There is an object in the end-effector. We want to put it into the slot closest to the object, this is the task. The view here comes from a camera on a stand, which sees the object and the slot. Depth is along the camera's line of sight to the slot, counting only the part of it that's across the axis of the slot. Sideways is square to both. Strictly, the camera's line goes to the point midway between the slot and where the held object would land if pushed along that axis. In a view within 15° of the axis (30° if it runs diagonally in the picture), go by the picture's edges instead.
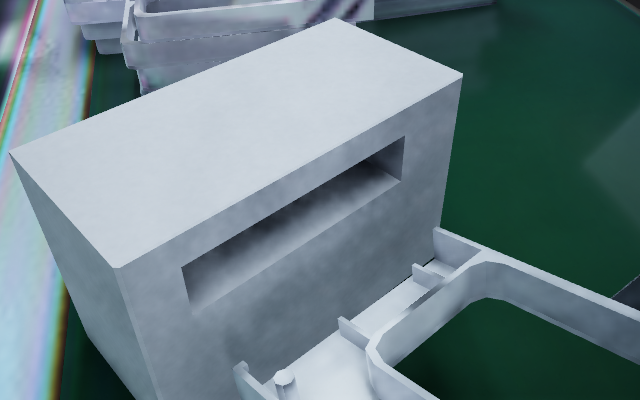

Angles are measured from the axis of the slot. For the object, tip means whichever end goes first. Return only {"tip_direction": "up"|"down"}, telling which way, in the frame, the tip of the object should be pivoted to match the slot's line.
{"tip_direction": "up"}
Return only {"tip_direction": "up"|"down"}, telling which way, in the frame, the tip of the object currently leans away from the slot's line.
{"tip_direction": "down"}
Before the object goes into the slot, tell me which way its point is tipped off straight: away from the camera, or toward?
Away
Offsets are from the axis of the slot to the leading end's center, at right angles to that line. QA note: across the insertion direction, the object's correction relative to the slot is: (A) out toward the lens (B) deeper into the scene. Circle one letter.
A
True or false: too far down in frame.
True
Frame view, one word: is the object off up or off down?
down
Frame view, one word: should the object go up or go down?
up
